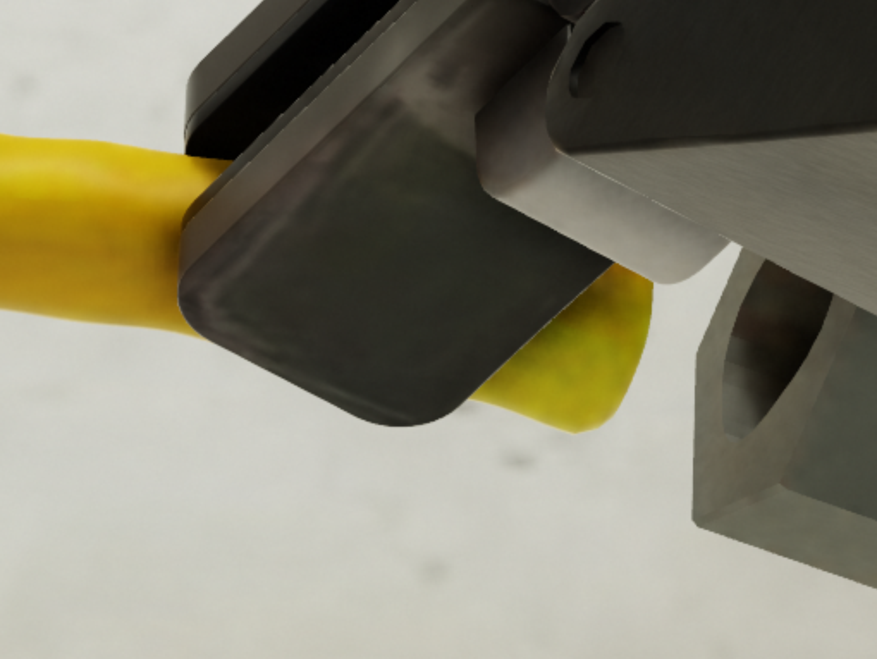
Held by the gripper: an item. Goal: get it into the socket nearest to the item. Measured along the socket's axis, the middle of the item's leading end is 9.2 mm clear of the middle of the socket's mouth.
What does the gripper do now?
Tilt the item's tail end 8° up in the image and 5° towards the camera, pivoting on its leading end. Shift the item 5.1 mm up in the image and 1.7 mm away from the camera. Then push it straight in.
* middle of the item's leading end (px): [640, 344]
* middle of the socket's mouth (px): [781, 313]
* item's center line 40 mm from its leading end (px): [56, 232]
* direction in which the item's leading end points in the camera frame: [0.96, 0.19, 0.20]
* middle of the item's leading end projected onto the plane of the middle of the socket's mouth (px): [764, 387]
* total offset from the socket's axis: 5.4 mm
